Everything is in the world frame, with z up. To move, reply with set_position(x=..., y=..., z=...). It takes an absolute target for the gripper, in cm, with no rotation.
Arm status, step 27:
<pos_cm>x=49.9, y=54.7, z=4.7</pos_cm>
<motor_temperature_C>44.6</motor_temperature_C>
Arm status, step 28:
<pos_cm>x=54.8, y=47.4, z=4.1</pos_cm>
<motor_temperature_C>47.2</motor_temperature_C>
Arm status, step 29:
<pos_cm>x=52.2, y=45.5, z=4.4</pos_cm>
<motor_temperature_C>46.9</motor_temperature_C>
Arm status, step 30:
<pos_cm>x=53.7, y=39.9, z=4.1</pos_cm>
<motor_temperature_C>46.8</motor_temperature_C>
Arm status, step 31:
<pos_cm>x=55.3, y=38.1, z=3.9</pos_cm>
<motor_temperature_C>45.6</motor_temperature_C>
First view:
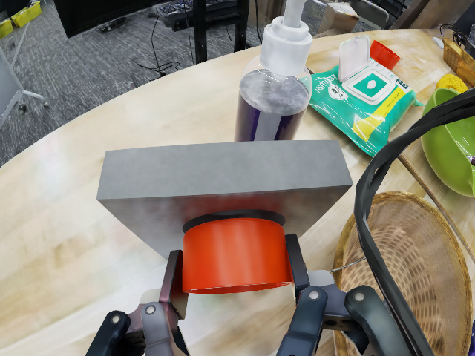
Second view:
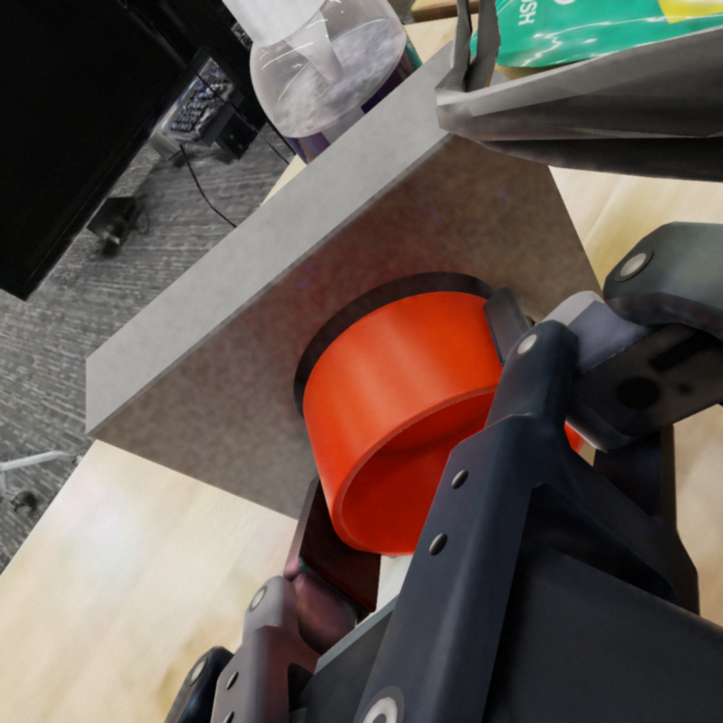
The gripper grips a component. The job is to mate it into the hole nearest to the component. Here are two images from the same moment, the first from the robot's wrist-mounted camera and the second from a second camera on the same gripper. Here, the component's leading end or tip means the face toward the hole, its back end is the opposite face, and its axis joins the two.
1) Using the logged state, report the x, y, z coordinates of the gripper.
x=55.3, y=38.1, z=3.9

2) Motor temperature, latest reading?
45.6 C

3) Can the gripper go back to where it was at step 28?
set_position(x=54.8, y=47.4, z=4.1)
